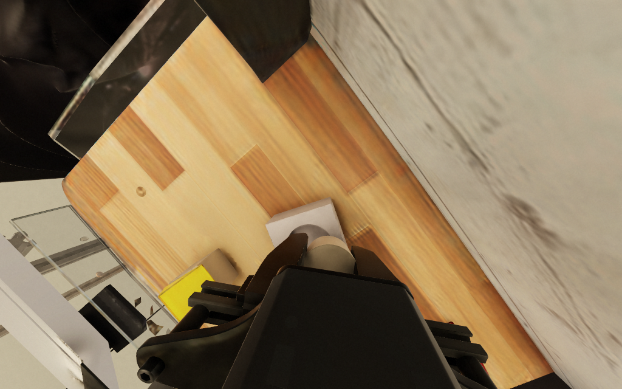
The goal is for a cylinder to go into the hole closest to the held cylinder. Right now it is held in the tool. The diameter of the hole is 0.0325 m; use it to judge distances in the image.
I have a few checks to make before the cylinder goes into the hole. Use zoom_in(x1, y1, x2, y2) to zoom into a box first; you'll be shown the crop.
zoom_in(260, 190, 390, 320)
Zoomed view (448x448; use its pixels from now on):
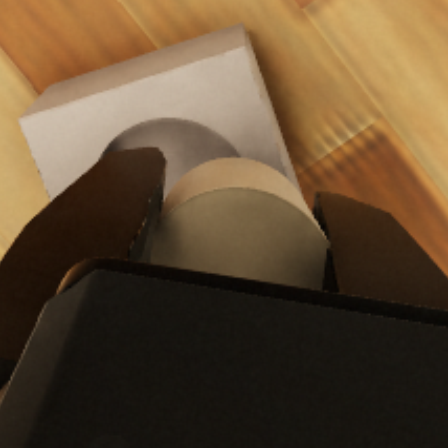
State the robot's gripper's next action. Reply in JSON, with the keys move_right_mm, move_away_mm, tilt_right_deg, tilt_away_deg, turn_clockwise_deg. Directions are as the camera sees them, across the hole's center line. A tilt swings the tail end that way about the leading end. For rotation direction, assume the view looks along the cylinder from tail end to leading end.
{"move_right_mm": -12.7, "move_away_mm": -0.4, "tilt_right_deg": 1, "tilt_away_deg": 15, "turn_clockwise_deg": 0}
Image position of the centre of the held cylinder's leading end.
(234, 236)
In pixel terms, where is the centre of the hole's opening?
(171, 195)
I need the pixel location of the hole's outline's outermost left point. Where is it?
(91, 185)
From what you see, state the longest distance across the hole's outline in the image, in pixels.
163 px
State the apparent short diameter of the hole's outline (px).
150 px
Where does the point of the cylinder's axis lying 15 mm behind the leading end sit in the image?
(235, 261)
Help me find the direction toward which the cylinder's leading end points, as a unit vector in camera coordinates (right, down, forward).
[0.07, 0.08, 0.99]
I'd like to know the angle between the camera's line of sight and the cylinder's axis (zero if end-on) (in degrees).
14 degrees
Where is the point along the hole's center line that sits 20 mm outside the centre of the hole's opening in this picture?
(160, 249)
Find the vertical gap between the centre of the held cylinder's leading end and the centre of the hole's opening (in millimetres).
12.0 mm
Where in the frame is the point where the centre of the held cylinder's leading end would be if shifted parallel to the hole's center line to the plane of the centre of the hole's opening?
(234, 205)
